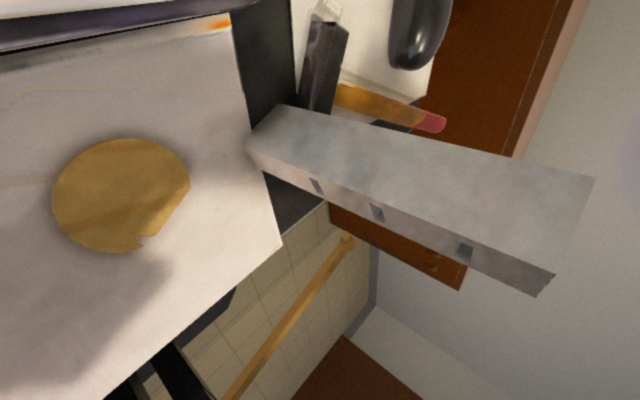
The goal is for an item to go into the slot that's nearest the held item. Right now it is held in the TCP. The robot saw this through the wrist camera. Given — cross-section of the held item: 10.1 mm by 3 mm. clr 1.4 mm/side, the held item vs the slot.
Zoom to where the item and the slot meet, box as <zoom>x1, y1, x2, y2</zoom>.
<zoom>270, 170, 440, 340</zoom>
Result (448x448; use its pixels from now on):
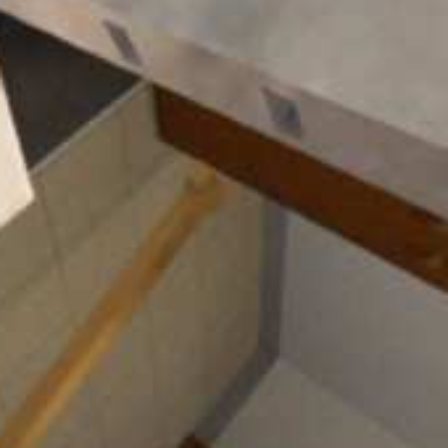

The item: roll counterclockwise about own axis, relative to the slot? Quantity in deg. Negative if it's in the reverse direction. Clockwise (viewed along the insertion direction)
-1

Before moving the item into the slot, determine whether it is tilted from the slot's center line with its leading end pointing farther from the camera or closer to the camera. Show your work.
If it were straight, the item would be seen about 74° from end-on
It's seen about 78° from end-on
Its rear end leans 78 - 74 = 4° farther from the camera, so its leading end points closer to the camera
Answer: closer
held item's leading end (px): [214, 177]
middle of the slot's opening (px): [284, 115]
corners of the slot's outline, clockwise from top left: [261, 86], [293, 100], [305, 142], [275, 129]
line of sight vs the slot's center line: 68°
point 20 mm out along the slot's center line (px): [215, 214]
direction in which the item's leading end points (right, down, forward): [0.61, -0.75, 0.24]
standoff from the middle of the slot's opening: 15.4 mm
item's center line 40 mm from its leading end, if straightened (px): [54, 403]
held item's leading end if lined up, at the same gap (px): [231, 190]
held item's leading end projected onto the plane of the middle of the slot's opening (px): [268, 103]
